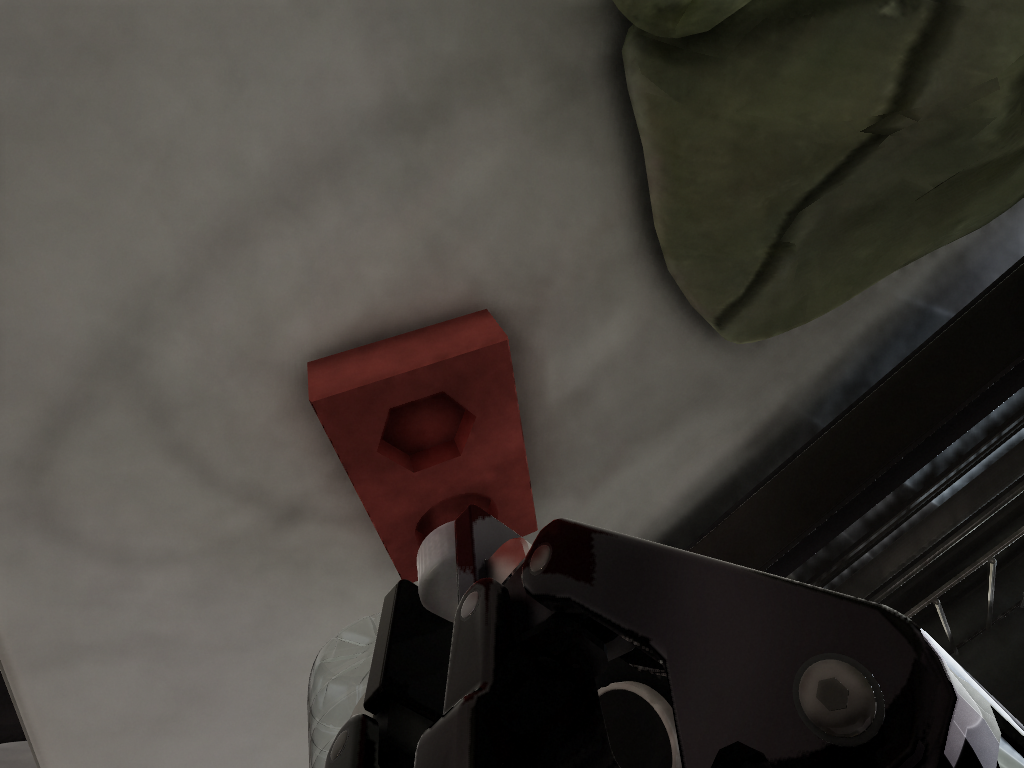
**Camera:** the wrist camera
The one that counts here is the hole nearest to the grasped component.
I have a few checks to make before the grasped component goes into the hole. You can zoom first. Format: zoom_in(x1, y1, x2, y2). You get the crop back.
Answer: zoom_in(360, 460, 550, 650)
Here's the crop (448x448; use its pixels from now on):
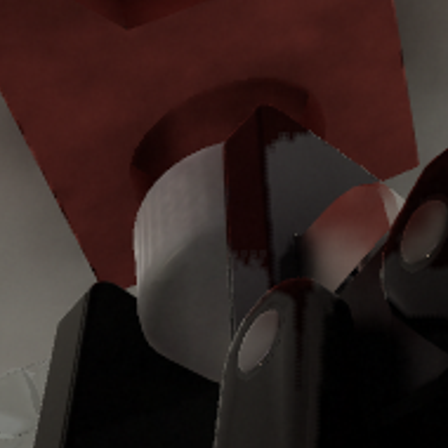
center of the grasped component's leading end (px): [242, 228]
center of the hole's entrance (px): [230, 153]
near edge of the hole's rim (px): [209, 88]
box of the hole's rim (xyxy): [129, 78, 325, 222]
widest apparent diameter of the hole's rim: 208 px
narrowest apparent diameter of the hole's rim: 128 px
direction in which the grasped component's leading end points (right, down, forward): [-0.20, -0.36, 0.91]
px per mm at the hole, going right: 7.2
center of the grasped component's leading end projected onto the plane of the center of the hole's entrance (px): [211, 136]
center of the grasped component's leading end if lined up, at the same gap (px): [262, 244]

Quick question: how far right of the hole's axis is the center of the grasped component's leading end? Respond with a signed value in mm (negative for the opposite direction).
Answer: -1.8

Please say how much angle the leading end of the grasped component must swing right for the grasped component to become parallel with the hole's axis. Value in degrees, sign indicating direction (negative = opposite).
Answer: -7

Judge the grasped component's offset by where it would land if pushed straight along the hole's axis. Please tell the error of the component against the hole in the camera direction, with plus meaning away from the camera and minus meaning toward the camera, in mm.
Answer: -5.1 mm

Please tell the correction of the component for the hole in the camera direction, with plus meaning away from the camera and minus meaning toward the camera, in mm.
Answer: +5.1 mm

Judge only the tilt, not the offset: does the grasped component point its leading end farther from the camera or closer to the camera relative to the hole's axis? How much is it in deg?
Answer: farther, 15 degrees

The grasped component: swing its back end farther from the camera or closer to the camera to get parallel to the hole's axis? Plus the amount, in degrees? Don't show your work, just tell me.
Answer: farther, 15 degrees
